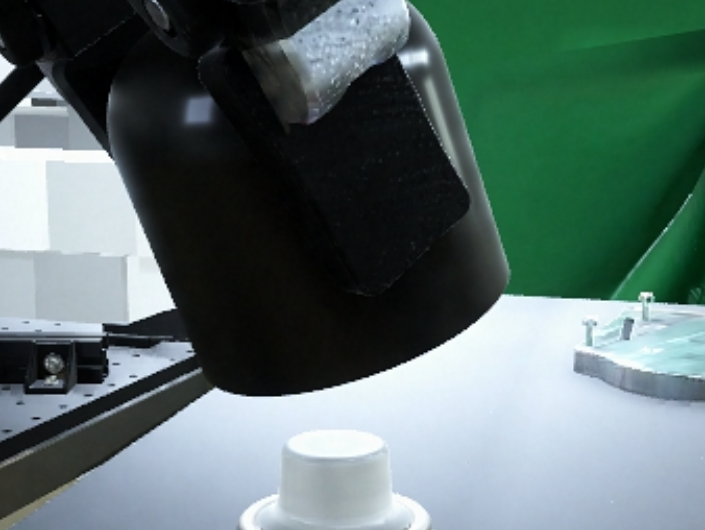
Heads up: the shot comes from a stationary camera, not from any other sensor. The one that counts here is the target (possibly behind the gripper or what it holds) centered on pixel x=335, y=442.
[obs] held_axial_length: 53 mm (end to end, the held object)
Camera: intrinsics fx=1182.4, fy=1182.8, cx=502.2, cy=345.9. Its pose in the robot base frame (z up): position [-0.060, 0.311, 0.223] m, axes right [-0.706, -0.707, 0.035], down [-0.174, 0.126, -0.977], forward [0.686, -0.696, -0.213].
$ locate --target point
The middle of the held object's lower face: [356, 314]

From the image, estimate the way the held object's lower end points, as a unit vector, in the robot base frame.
[-0.06, -0.36, -0.93]

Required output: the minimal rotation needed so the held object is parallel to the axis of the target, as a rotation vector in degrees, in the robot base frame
[21, -3, 0]

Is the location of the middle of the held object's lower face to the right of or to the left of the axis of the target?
right

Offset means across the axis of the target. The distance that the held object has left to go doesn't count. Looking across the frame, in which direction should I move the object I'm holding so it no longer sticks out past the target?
To the left.

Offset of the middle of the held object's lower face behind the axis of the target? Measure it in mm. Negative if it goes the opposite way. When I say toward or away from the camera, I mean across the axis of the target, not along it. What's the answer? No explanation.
0.3

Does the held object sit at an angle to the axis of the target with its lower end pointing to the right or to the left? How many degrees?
right, 19°

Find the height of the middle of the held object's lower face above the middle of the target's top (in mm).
21.7 mm

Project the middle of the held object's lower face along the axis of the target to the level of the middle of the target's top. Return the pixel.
[355, 442]

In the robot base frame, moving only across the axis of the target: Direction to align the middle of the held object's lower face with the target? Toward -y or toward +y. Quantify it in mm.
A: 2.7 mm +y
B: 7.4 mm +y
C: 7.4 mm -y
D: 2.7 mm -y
A

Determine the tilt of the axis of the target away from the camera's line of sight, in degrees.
73°

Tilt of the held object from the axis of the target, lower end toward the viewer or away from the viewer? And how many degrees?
away, 11°

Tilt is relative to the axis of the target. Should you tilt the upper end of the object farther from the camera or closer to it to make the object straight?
farther

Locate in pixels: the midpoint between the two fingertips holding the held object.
[318, 248]

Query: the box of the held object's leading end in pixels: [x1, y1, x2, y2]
[202, 245, 510, 397]
